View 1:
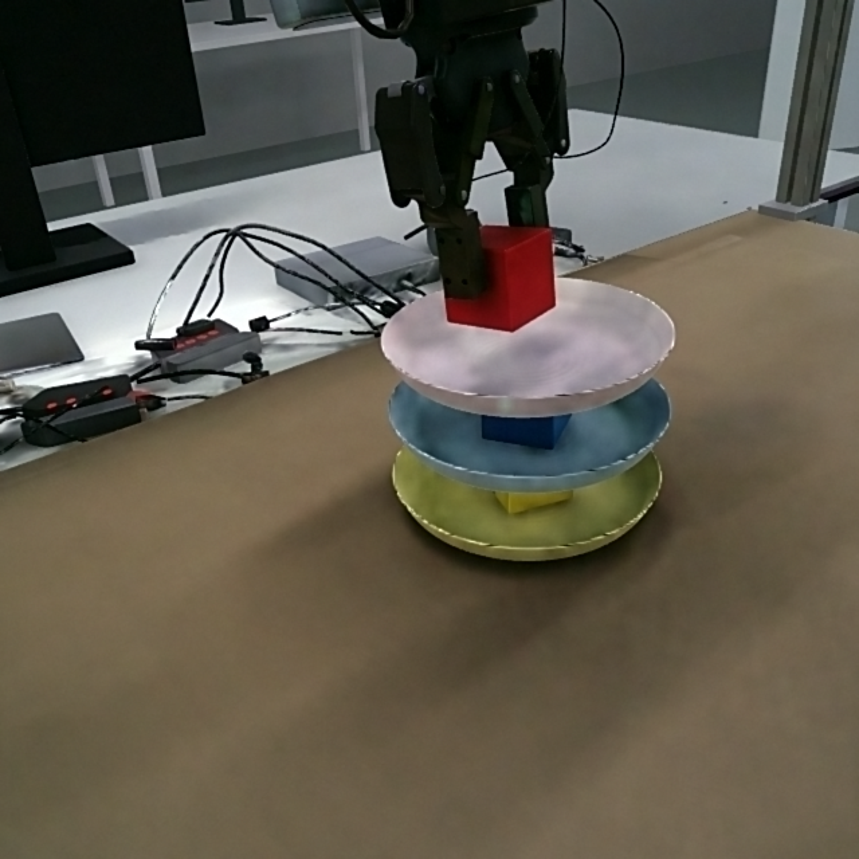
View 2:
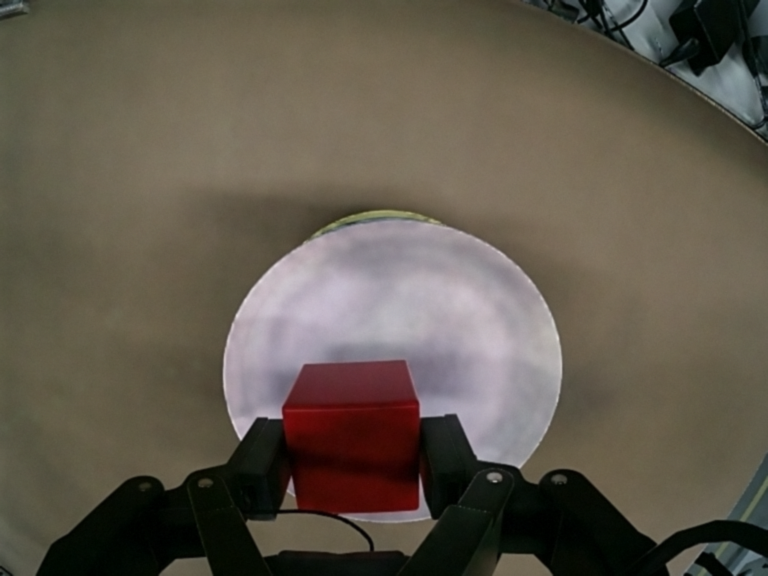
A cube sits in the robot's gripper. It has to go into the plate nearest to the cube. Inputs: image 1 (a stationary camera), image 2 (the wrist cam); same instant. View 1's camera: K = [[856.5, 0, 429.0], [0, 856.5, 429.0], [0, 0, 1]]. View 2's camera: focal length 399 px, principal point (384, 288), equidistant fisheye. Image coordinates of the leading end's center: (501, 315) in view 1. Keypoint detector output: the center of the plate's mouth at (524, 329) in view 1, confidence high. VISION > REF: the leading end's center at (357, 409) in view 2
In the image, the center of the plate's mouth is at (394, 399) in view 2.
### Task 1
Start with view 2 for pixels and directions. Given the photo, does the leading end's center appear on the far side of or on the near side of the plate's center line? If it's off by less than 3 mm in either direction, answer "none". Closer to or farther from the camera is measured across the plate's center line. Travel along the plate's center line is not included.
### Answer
Near side
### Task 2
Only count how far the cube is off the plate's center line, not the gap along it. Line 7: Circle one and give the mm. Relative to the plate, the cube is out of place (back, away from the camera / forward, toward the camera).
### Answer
Forward, toward the camera, 3.8 mm
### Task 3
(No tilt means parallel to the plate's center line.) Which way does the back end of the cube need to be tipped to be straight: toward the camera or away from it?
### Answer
The back end needs to be tipped away from the camera.
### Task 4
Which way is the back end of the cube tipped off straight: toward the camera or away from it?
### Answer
The back end is tipped toward the camera.
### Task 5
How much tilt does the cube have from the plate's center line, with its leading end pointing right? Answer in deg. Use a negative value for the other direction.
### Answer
-1
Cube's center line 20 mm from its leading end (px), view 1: (499, 284)
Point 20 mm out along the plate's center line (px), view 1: (524, 300)
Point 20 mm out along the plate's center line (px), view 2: (397, 419)
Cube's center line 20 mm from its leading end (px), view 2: (356, 428)
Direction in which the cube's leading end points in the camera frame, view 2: [-0.04, -0.13, 0.99]
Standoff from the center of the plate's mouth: 15.8 mm
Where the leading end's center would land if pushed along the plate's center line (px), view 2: (358, 393)
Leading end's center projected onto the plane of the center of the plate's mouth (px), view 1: (502, 338)
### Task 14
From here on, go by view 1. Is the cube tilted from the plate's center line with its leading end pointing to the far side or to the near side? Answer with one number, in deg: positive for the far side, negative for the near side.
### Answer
-4
